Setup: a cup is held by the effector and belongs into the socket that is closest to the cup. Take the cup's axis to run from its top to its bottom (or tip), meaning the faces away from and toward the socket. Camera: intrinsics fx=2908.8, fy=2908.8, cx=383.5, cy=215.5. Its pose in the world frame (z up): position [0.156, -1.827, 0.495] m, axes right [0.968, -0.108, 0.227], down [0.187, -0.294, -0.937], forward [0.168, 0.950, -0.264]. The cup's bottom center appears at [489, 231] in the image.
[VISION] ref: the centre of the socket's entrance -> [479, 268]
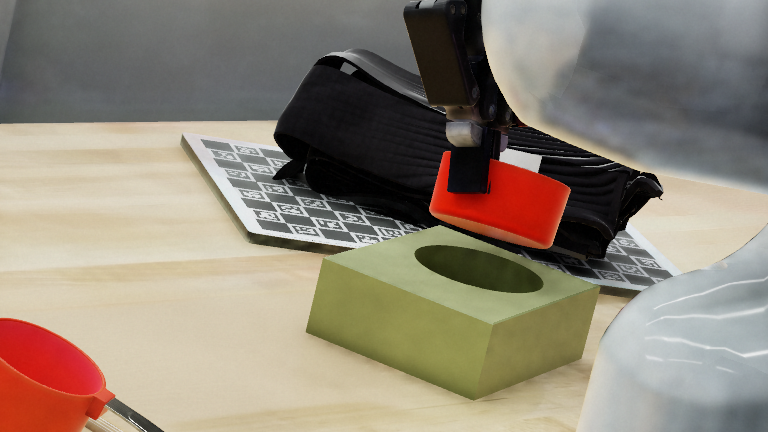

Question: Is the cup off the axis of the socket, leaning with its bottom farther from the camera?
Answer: no
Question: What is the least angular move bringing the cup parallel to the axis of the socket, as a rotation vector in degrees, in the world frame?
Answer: [19, -7, 0]
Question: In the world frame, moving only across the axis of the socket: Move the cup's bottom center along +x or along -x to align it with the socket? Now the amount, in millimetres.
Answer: -x, 2 mm
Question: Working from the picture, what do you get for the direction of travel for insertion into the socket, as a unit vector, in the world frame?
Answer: [0.00, 0.00, -1.00]
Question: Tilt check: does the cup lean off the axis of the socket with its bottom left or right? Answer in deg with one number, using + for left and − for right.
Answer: 2
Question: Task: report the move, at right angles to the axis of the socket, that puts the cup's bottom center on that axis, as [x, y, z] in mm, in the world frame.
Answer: [-2.1, -8.0, 0.0]
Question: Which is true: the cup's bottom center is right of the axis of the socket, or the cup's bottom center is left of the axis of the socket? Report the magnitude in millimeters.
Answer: 0 mm
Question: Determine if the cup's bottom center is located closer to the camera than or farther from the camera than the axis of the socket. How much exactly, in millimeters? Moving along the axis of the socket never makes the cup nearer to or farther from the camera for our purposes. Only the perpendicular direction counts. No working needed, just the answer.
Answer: farther, 8 mm
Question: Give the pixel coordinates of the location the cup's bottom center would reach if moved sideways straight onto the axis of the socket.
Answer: [487, 235]
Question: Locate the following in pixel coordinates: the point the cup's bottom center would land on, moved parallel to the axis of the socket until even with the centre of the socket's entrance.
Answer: [480, 264]
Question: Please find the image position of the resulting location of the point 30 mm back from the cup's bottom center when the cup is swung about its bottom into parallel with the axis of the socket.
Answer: [502, 180]
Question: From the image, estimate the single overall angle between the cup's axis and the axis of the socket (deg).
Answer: 20°
